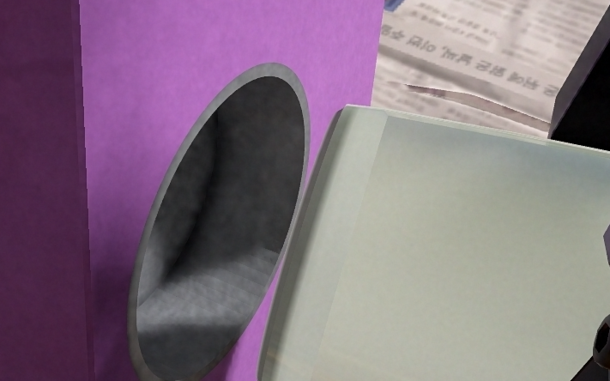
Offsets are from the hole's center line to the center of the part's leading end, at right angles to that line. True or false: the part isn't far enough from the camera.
True
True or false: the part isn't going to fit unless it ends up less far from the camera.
False
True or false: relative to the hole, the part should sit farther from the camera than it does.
True
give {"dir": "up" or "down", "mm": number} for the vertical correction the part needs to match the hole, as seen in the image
{"dir": "down", "mm": 2.1}
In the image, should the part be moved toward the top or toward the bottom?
Bottom
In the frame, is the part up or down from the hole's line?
It's up from the line in the frame.
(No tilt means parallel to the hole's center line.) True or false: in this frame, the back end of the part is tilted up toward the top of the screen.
True
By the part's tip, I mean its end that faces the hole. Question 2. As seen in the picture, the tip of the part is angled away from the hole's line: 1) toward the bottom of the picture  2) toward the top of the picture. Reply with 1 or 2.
1
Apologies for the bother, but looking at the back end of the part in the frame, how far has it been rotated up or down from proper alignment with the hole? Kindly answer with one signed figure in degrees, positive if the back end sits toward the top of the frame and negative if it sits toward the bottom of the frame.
+4°
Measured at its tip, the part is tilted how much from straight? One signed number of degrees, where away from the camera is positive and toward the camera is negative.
-15°
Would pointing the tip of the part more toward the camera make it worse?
Yes
